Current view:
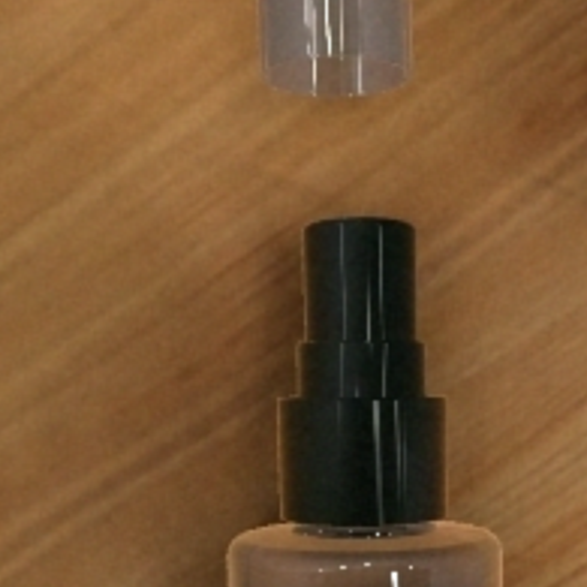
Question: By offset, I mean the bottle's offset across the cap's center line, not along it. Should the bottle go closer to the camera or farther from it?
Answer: Farther
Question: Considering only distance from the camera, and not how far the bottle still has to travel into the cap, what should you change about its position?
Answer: Move it farther from the camera
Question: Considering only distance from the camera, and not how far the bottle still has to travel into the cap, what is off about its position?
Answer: It is too close to the camera
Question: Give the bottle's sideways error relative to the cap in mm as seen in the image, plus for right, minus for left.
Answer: +2.3 mm
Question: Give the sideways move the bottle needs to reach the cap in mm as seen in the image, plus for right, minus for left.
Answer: -2.3 mm
